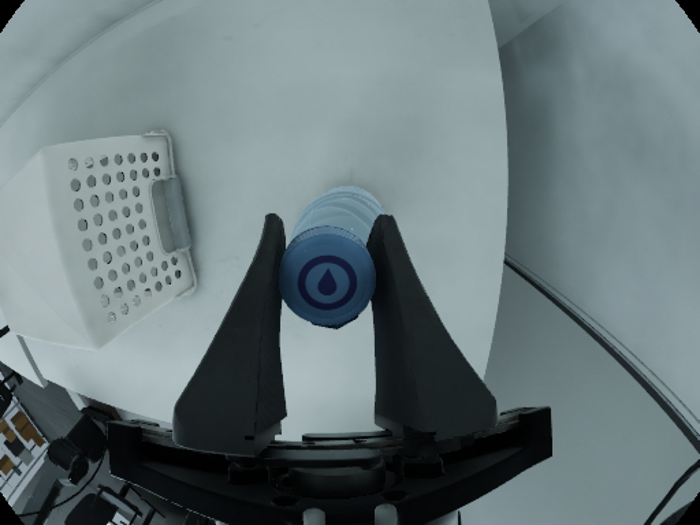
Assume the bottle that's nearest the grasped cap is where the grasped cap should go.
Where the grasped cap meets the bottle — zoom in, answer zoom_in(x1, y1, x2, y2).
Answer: zoom_in(220, 120, 440, 340)
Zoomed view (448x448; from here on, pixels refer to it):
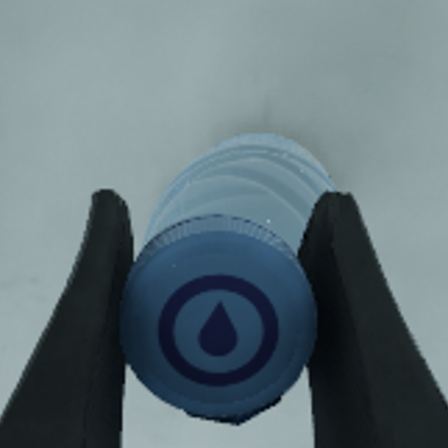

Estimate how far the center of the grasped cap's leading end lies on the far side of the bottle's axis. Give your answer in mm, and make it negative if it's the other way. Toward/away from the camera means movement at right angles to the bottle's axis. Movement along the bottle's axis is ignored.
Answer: -13

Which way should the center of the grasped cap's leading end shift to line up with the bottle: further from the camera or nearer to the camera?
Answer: Further

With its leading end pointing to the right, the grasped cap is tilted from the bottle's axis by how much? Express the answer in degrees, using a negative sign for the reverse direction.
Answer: -7

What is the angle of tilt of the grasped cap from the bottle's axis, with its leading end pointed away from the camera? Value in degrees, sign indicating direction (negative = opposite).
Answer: 3
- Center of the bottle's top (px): (222, 367)
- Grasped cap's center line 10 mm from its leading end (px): (217, 324)
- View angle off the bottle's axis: 27°
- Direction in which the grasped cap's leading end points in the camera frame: [-0.10, -0.32, 0.94]
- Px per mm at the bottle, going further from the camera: 4.8
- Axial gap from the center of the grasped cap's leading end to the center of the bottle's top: 3 mm
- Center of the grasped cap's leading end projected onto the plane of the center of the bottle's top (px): (218, 297)
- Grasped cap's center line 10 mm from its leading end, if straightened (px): (209, 325)
